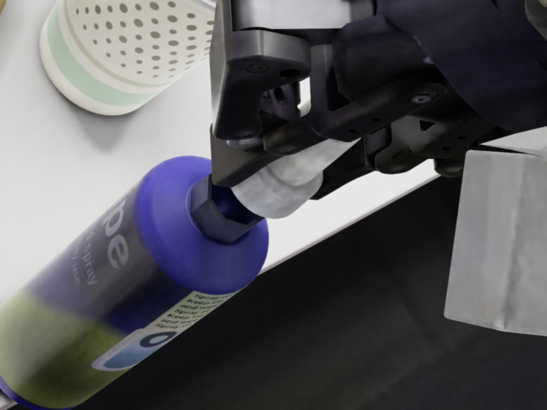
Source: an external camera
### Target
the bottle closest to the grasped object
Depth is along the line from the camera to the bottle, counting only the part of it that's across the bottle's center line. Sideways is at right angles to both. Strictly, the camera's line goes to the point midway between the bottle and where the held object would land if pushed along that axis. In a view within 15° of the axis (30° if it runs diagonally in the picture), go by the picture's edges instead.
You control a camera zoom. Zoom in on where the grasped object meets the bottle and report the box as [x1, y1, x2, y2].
[170, 80, 340, 250]
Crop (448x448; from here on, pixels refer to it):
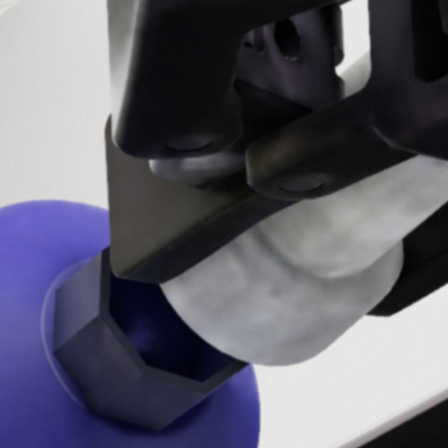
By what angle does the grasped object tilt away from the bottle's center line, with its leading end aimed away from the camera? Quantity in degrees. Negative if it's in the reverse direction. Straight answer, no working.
0.6
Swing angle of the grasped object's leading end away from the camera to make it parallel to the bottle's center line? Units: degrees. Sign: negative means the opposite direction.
-0.6
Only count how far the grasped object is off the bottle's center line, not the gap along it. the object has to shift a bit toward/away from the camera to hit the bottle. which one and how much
toward, 5.5 mm
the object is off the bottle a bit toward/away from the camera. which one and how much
away, 5.5 mm
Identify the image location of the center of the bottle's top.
(177,306)
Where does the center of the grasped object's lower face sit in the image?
(247,260)
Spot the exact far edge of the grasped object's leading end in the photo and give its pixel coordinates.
(315,205)
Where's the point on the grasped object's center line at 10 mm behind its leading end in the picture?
(289,225)
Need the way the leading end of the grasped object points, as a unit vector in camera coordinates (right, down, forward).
[-0.51, 0.41, 0.76]
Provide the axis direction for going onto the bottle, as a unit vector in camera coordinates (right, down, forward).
[-0.52, 0.41, 0.75]
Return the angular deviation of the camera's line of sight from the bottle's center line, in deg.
40.5 deg
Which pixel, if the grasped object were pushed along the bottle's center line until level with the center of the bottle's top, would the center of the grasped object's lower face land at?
(208,292)
